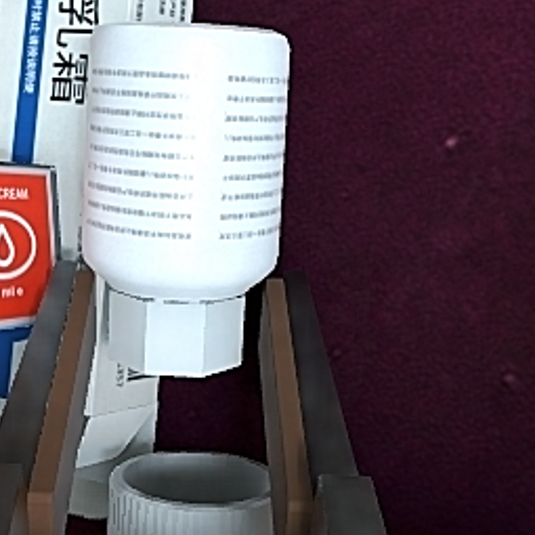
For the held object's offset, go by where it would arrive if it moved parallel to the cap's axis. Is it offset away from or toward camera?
Away
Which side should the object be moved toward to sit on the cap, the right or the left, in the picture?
right
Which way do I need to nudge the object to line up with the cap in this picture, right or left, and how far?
Right, 4.9 mm
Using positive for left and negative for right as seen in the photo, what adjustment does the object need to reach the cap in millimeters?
-4.9 mm
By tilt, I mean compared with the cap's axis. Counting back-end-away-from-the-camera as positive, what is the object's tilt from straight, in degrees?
-7 degrees
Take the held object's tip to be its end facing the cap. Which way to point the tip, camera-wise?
Toward the camera.
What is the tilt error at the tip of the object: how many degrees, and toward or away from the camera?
7° away from the camera
